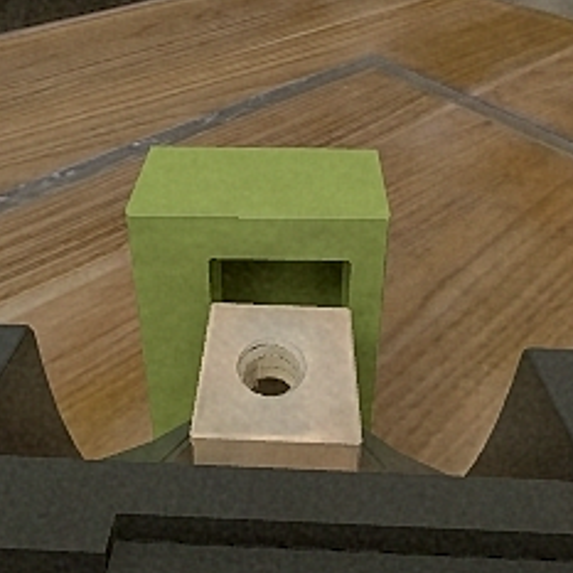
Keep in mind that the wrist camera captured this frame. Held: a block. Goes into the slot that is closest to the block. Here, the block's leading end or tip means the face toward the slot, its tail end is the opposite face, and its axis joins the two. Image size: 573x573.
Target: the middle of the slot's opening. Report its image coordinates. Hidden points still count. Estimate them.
(279, 363)
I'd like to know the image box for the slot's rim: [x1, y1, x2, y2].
[207, 258, 351, 453]
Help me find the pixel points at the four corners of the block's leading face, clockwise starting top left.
(211, 300), (350, 306), (332, 486), (216, 481)
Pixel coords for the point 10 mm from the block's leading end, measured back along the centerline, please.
(276, 442)
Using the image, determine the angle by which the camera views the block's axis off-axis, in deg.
53°
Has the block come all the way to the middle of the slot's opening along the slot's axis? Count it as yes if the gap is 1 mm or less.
no
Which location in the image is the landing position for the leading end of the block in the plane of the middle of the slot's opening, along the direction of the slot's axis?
(278, 380)
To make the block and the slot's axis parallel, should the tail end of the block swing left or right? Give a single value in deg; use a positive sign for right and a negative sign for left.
0
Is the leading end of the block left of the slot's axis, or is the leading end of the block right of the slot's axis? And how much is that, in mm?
left, 0.2 mm
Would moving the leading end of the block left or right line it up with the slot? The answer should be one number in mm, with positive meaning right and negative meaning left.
+0.2
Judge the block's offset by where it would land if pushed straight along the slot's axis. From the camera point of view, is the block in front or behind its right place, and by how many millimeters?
Behind, 5.6 mm
